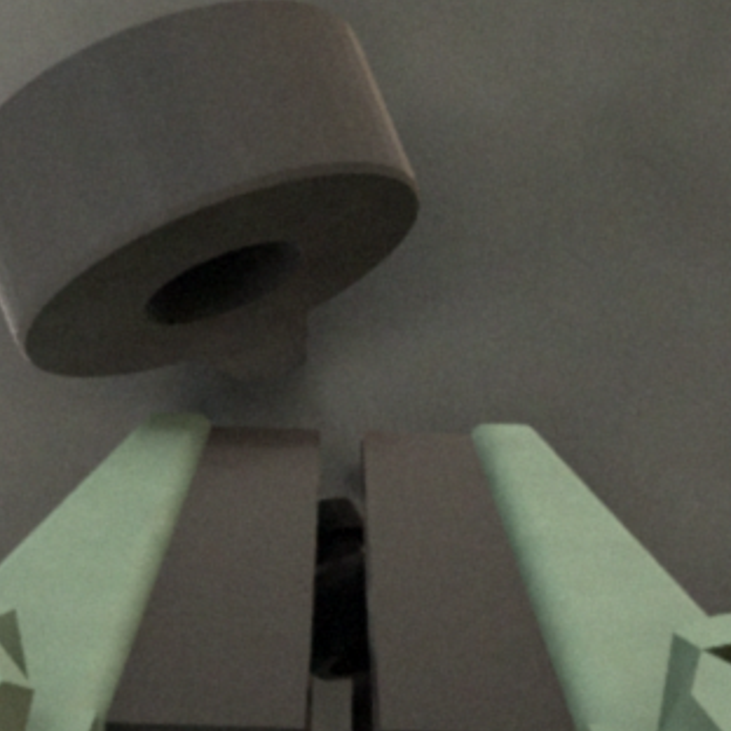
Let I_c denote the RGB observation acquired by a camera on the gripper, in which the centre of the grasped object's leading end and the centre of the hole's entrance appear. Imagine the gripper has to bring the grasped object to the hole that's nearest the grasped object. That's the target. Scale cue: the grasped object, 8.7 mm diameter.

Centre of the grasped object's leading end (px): (317, 509)
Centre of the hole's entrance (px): (225, 284)
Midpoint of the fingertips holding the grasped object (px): (336, 585)
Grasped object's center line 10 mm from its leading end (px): (361, 639)
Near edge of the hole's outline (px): (213, 256)
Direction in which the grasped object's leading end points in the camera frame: [-0.31, -0.91, 0.28]
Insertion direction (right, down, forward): [-0.37, -0.93, 0.06]
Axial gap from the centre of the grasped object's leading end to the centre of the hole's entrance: 17 mm
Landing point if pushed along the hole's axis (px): (229, 290)
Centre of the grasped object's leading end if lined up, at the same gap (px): (314, 506)
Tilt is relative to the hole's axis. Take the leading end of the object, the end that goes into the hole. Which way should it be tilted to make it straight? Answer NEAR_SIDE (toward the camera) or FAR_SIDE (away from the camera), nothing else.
NEAR_SIDE
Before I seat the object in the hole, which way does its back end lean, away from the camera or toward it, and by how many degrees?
Toward the camera, by 13 degrees.
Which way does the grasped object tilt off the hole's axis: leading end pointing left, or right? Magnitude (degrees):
3 deg right
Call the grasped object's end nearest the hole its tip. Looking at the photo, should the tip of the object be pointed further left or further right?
It should be pointed further left.
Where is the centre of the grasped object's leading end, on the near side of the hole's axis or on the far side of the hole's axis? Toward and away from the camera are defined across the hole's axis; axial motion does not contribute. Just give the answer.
Far side
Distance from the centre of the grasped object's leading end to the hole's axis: 2 mm
